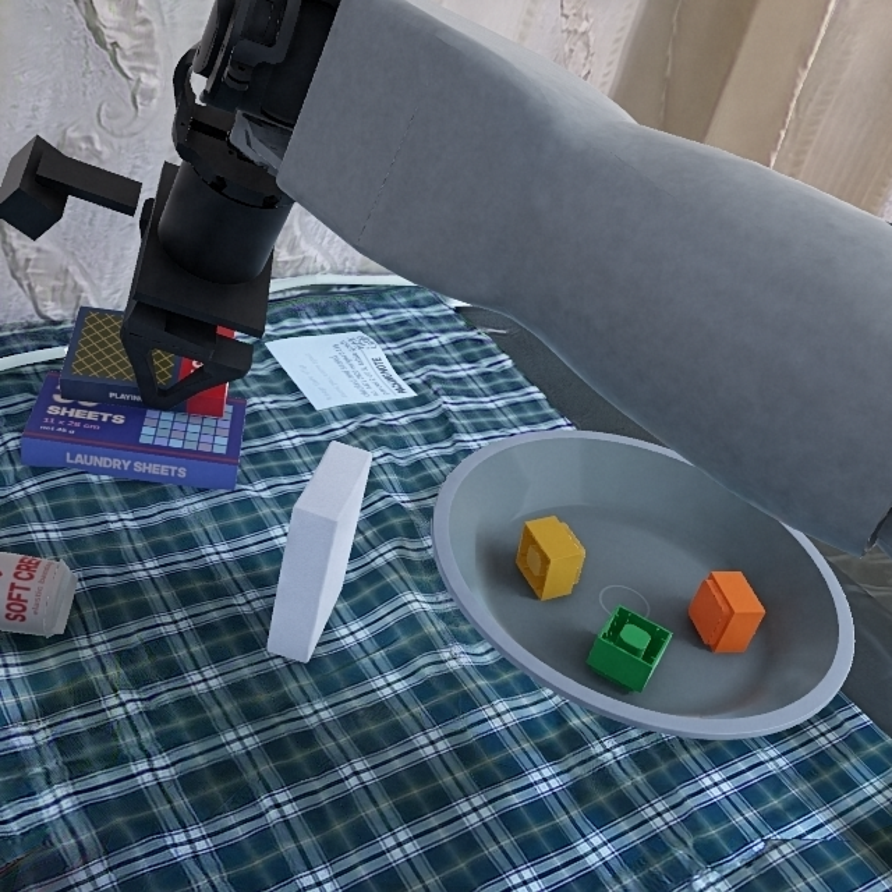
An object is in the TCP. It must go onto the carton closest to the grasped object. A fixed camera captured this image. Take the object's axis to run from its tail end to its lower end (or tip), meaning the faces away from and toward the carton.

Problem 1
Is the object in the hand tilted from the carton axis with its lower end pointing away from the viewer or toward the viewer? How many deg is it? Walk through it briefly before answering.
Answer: If it were straight, the object would be seen about 56° from end-on
It's seen about 43° from end-on
Its tail end leans 56 - 43 = 13° toward the viewer, so its lower end points away from the viewer
=> away, 13 degrees
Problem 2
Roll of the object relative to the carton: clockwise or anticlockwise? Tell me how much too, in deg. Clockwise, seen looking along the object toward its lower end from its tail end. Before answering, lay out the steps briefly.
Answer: Across its lower end, its midline runs from (70, 362) to (228, 381)
Matched to the carton, that would run from (70, 361) to (228, 381)
So it's rolled about 0°
=> 0 degrees
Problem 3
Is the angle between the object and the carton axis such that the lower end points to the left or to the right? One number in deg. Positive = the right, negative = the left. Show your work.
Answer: Lower end at (150, 372)
10 mm back along its center line: (150, 360)
If it were straight, that would be at (151, 357)
The difference has a component of 0.9 px to the left
At about 1.79 px/mm, that's 0.9 / 1.79 = 0.5 mm
Its tail end leans asin(0.5 / 10) = 3° that way, so its lower end points to the right
=> 3
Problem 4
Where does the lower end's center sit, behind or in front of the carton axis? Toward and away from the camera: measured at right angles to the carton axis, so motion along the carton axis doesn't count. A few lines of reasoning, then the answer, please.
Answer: Lower end at (150, 372), carton at (140, 416)
Gap along the axis ≈ 9.3 mm
Pushed straight on, it lands at (149, 385)
Its miss has a component of 32.1 px away from the viewer
Scale that way ≈ 1.0 px/mm
Offset = 32.1 / 1.0 = 32.1 mm
=> behind
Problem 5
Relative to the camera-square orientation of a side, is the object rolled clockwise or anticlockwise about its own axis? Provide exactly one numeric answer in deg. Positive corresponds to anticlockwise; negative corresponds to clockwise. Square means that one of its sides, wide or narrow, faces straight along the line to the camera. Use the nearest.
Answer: -8
